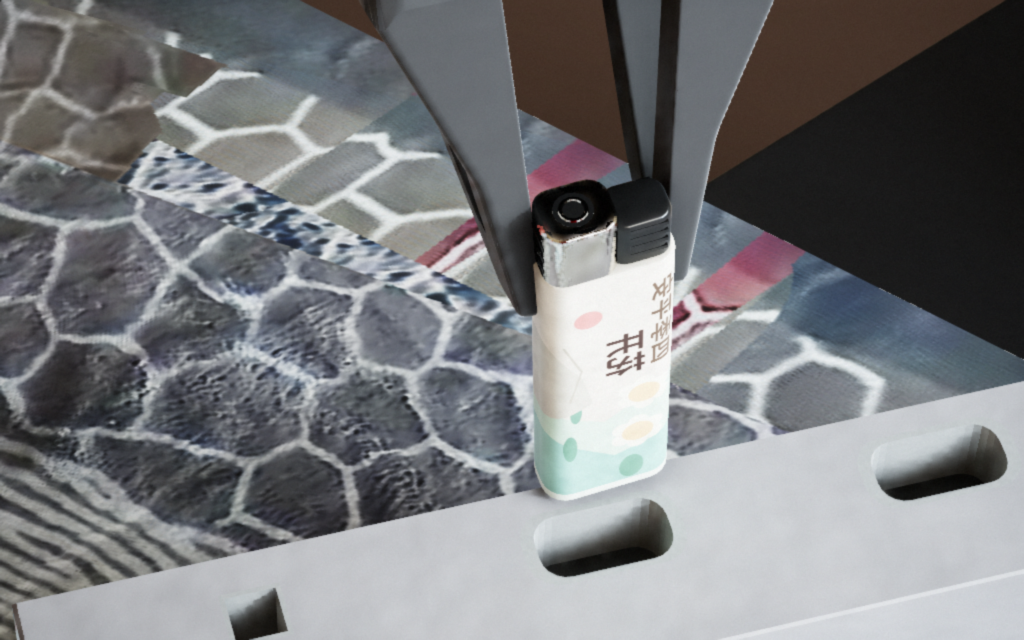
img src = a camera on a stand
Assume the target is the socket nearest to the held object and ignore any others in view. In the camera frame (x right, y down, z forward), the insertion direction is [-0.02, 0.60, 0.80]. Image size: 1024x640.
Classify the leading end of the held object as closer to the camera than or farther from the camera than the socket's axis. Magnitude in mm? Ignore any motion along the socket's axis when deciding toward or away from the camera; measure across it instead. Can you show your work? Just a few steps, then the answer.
Leading end at [600, 463], socket at [603, 537]
Gap along the axis ≈ 1.9 mm
Pushed straight in, it lands at [599, 469]
Its miss has a component of 67.7 px farther from the camera
Scale that way ≈ 4.67 px/mm
Offset = 67.7 / 4.67 = 14.5 mm
Final answer: 14.5 mm farther
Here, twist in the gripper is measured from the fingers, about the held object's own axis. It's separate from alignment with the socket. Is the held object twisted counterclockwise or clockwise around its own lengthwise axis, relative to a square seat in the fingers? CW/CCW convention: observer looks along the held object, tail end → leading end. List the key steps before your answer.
Across its leading end, its midline runs from [538, 481] to [662, 444]
Square in the fingers, that would run from [537, 478] to [663, 447]
So it's rolled about 3° counterclockwise
Final answer: counterclockwise
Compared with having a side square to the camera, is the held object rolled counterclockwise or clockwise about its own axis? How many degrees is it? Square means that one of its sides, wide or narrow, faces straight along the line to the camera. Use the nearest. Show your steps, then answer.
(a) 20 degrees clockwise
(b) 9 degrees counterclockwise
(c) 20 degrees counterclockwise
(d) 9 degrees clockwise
Across its leading end, its midline runs from [538, 481] to [662, 444]
Square to the camera, that would run from [534, 462] to [666, 463]
So it's rolled about 20° counterclockwise
Final answer: c
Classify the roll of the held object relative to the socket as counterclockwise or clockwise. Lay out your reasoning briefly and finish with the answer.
Across its leading end, its midline runs from [538, 481] to [662, 444]
Matched to the socket, that would run from [537, 478] to [663, 447]
So it's rolled about 3° counterclockwise
Final answer: counterclockwise
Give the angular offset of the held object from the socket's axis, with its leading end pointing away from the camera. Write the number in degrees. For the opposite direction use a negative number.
+3
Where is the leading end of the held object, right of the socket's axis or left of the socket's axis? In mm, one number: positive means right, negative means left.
-1.6
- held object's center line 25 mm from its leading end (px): [601, 387]
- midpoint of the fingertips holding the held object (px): [594, 284]
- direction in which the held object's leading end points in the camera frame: [0.01, 0.55, 0.83]
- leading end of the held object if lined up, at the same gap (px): [604, 531]
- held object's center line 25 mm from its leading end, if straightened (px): [606, 381]
